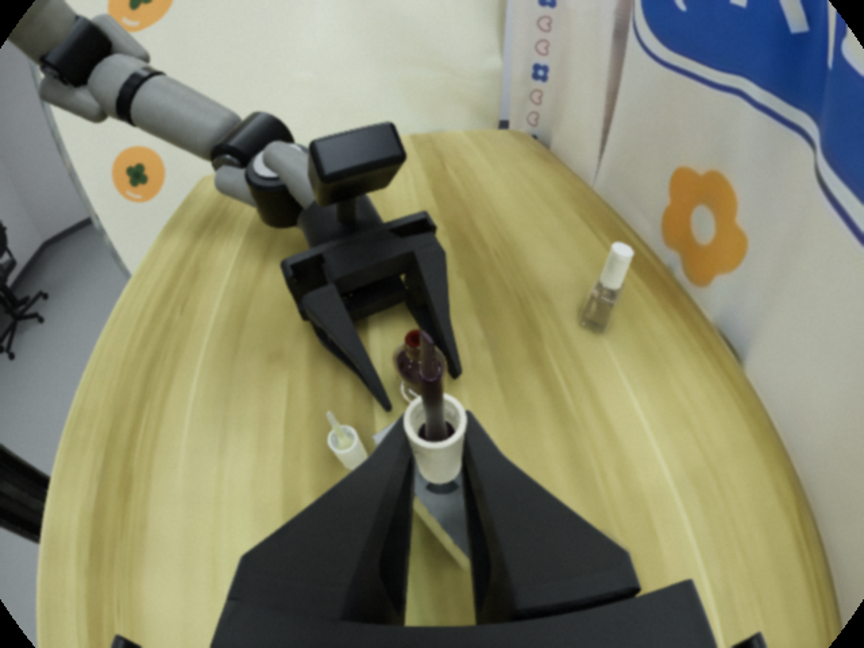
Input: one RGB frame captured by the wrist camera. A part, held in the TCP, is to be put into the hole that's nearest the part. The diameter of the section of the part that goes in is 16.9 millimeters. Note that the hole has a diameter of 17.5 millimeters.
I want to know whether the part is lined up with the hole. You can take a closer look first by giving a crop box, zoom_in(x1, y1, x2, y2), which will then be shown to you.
zoom_in(360, 370, 530, 540)
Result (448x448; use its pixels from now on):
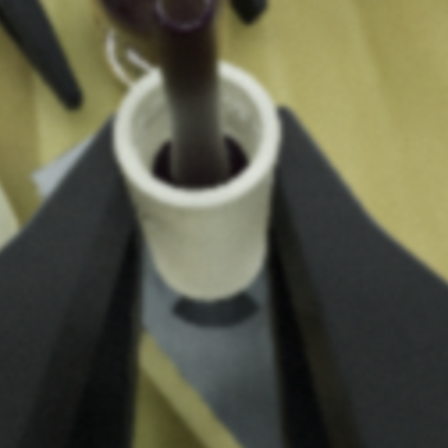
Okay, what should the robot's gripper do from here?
Move the part 0.7 mm to the right and 1.8 mm toward the viewer. Then push it straight in.
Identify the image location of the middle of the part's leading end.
x=208, y=247
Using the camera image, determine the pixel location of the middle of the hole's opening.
x=214, y=271
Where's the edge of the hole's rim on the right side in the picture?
x=274, y=269
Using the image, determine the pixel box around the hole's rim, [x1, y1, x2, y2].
[155, 217, 274, 328]
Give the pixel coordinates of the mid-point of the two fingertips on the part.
x=202, y=144
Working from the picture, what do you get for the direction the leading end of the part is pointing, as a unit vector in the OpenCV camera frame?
[0.05, 0.64, 0.76]
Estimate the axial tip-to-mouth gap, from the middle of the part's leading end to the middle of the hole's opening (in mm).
6.0
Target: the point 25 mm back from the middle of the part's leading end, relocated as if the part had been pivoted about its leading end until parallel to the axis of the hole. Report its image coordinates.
x=206, y=179
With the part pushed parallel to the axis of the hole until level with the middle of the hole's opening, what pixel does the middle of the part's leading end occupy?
x=209, y=260
